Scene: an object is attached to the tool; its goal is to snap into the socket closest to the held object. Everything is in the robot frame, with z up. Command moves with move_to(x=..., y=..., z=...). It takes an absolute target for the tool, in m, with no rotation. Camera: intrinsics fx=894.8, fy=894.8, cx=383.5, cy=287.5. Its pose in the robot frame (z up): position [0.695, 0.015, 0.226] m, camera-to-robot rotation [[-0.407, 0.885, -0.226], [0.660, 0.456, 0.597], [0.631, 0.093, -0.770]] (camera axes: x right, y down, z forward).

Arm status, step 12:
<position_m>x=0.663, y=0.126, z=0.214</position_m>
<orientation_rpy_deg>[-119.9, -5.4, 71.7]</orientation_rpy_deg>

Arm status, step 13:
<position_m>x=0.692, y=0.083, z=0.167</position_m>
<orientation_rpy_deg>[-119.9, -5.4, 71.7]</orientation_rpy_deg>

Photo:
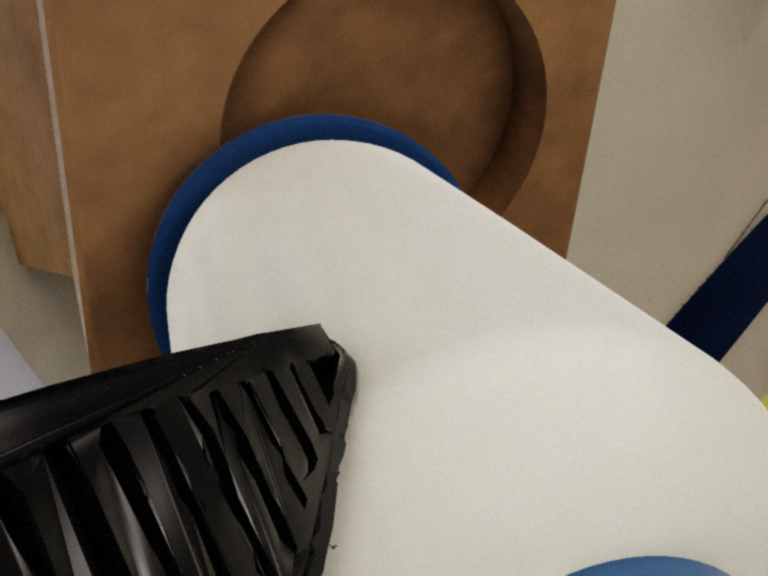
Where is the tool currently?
x=0.692, y=0.083, z=0.167

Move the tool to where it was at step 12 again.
move_to(x=0.663, y=0.126, z=0.214)

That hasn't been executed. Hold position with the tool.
move_to(x=0.692, y=0.083, z=0.167)
